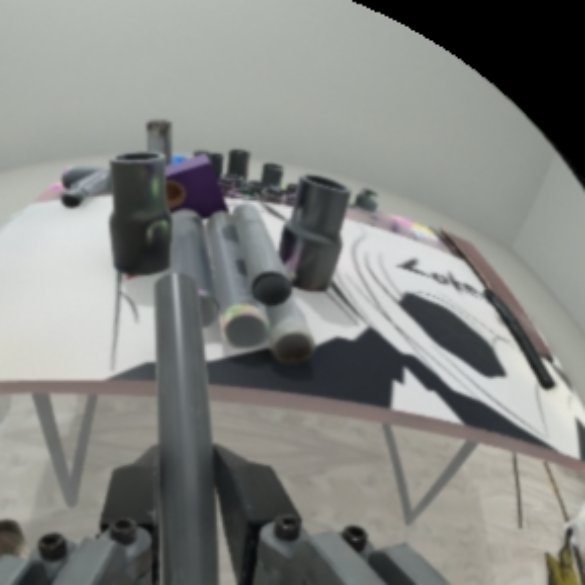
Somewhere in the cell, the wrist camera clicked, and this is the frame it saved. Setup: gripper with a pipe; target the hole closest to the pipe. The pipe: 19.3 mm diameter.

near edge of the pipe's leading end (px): (176, 272)

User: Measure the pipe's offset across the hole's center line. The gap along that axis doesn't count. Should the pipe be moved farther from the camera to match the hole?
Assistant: Yes

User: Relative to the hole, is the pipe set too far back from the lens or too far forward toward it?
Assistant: Too far forward toward the lens, 6.0 mm.
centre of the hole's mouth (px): (169, 194)
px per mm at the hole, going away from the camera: 1.1
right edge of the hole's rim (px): (182, 194)
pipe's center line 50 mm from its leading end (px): (182, 384)

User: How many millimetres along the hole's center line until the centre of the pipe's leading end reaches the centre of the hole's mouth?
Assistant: Hard to tell from this far: probably 152 to 185 mm. A closer look would help.
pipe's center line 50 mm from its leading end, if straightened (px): (175, 363)
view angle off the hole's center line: 18°

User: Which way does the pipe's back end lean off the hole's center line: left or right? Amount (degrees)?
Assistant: right, 3°

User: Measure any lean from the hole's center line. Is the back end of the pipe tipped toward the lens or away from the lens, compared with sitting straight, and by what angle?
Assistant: Away from the lens, 14°
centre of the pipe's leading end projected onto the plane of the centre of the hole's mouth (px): (174, 187)
